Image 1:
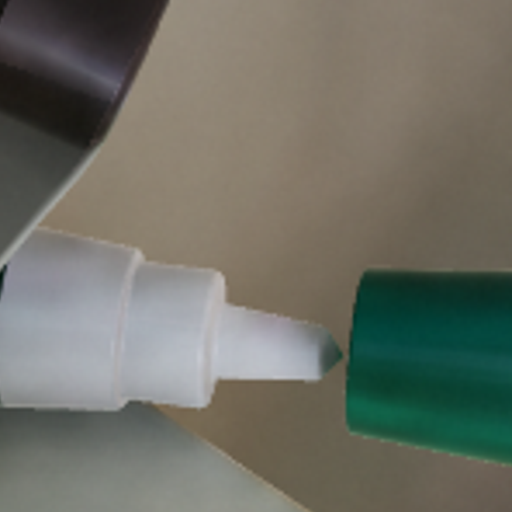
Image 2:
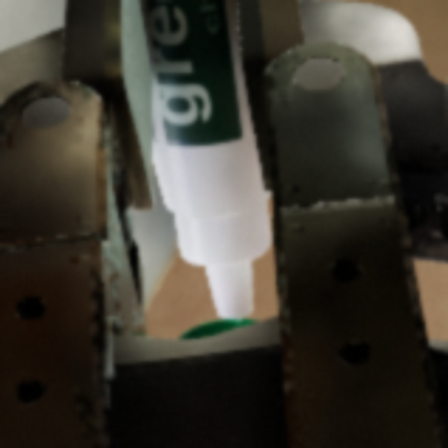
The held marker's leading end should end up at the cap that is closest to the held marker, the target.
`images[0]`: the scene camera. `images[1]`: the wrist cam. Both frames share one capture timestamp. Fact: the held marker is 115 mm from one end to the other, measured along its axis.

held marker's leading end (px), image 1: [344, 356]
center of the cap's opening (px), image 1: [355, 350]
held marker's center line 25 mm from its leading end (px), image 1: [79, 322]
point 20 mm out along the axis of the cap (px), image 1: [140, 327]
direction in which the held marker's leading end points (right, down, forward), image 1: [0.97, 0.11, -0.20]
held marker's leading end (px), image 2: [236, 323]
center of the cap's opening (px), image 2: [225, 339]
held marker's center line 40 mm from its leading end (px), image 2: [201, 62]
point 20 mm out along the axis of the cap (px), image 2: [208, 212]
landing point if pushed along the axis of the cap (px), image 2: [237, 330]
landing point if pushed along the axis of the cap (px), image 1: [357, 357]

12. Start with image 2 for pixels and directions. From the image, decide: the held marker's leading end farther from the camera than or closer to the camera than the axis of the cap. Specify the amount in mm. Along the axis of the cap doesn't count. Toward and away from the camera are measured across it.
farther, 2.4 mm

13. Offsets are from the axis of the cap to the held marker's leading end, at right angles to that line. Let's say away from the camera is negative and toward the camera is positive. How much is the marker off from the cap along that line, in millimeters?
-2.4 mm

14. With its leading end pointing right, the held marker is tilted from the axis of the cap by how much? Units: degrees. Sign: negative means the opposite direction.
0

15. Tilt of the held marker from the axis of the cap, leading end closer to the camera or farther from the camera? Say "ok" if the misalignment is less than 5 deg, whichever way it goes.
ok

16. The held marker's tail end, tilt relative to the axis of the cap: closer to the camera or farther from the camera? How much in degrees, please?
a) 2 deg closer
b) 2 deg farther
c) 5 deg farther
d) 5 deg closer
a
